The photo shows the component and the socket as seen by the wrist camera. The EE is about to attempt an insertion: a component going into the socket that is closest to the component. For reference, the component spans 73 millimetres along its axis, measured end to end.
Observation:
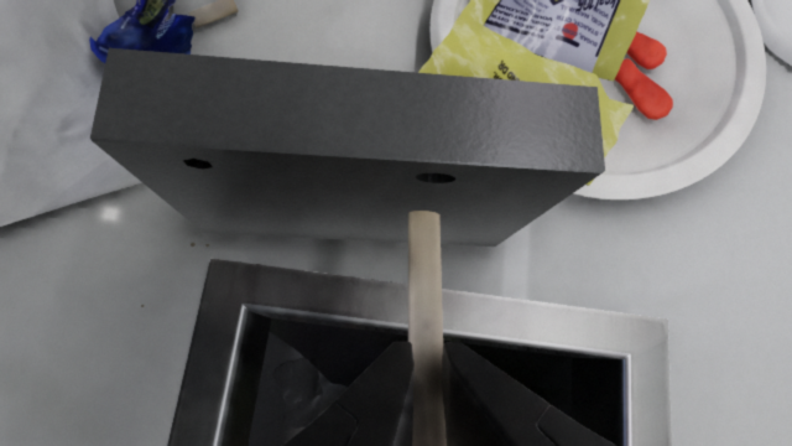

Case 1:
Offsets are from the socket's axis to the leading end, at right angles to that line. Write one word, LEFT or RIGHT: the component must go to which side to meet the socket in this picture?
RIGHT
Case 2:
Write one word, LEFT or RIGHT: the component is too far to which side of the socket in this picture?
LEFT
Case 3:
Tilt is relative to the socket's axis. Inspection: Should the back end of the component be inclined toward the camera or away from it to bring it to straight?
The back end should be inclined 7.1° away from the camera.
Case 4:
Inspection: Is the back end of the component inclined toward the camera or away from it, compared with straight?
The back end is inclined 7.1° toward the camera.
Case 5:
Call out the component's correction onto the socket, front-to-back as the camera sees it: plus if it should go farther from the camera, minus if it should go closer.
-2.7 mm
